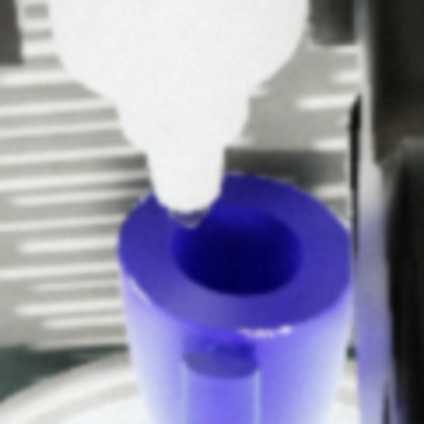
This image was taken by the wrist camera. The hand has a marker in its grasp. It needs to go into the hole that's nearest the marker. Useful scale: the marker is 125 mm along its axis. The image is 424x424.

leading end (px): [189, 223]
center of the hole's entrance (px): [236, 251]
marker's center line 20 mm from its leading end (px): [183, 127]
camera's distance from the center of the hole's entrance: 24.0 cm
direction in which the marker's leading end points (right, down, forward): [0.03, 0.61, 0.79]
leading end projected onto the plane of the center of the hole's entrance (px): [190, 227]
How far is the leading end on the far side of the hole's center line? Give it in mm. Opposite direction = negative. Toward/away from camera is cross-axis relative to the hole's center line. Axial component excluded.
2.5
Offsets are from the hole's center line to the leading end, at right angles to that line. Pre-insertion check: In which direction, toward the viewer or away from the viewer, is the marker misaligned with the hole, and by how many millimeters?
Away from the viewer, 2.5 mm
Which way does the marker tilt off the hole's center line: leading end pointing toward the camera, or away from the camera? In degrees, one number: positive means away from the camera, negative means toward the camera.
1.6
